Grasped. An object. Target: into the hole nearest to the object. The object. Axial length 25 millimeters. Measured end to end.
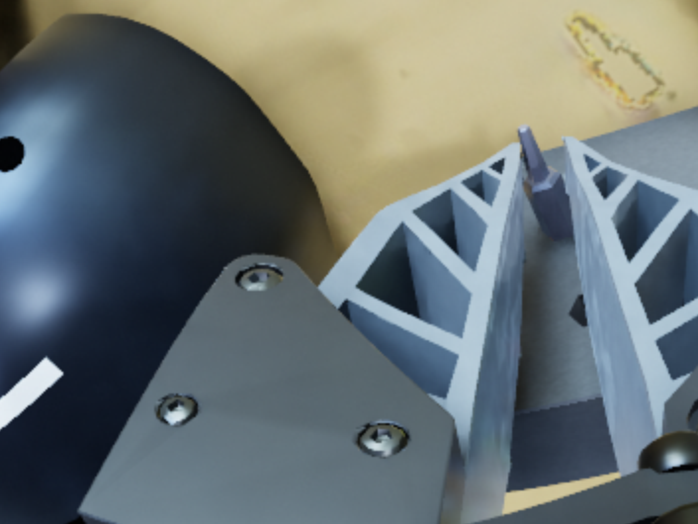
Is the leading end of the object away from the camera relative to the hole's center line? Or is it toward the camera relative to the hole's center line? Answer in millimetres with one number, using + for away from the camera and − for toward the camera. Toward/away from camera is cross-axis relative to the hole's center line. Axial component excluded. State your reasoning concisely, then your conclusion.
Leading end at [562, 230], hole at [592, 308]
Gap along the axis ≈ 0.7 mm
Pushed straight in, it lands at [563, 232]
Its miss has a component of 80.5 px away from the camera
Scale that way ≈ 3.87 px/mm
Offset = 80.5 / 3.87 = 20.8 mm
So: 20.8
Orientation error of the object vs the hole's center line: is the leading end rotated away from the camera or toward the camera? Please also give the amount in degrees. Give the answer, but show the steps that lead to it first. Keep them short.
If it were straight, the object would be seen about 50° from end-on
It's seen about 49° from end-on
Its back end leans 50 - 49 = 1° toward the camera, so its leading end points away from the camera
So: away, 1 deg
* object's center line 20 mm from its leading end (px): [528, 148]
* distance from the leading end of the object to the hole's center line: 20.8 mm
